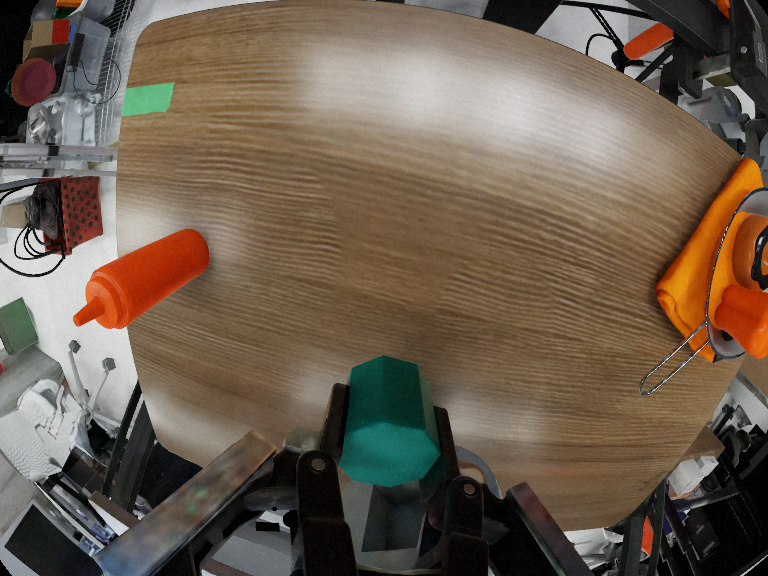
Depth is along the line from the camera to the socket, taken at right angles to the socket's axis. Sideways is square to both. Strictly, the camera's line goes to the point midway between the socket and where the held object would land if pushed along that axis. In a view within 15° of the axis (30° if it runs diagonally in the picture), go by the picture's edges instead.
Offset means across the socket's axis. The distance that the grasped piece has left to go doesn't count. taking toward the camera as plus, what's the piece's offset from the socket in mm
-6.0 mm
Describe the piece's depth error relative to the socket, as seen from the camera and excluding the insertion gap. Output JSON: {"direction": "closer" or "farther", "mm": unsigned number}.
{"direction": "farther", "mm": 6.0}
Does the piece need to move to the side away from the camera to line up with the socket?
No
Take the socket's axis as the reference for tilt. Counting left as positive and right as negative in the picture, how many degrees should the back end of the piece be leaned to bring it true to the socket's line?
-3.3°
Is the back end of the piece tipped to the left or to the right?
left
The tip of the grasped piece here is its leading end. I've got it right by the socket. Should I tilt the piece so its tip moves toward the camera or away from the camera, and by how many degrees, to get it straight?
Tip toward the camera, 3.4°
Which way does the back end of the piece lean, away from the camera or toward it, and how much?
Toward the camera, 3.4 degrees.
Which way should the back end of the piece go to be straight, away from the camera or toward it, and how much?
Away from the camera, 3.4 degrees.
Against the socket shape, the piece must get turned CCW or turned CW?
CW
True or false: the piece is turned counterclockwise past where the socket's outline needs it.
True
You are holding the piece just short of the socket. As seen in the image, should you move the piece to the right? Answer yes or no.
No
